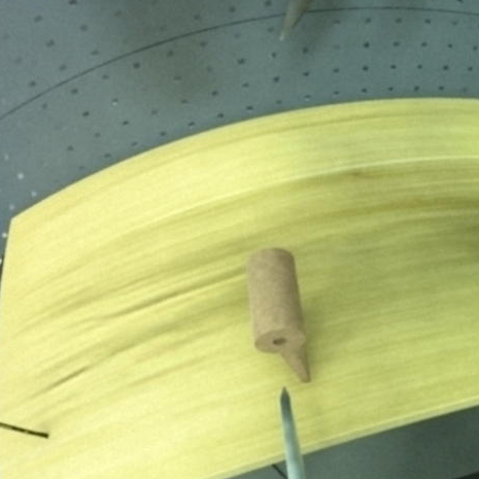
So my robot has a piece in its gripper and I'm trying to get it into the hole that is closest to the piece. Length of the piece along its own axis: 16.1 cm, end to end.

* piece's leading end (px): (284, 387)
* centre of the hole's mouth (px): (280, 341)
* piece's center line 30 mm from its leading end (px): (293, 457)
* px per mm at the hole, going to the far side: 1.2
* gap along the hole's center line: 20.6 mm
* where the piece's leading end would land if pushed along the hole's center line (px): (278, 342)
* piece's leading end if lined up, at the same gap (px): (286, 387)
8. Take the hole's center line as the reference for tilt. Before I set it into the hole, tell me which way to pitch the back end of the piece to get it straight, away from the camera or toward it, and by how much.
Away from the camera by 10°
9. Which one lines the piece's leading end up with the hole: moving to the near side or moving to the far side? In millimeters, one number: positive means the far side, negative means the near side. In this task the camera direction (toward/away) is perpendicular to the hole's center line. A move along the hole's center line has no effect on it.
-0.1
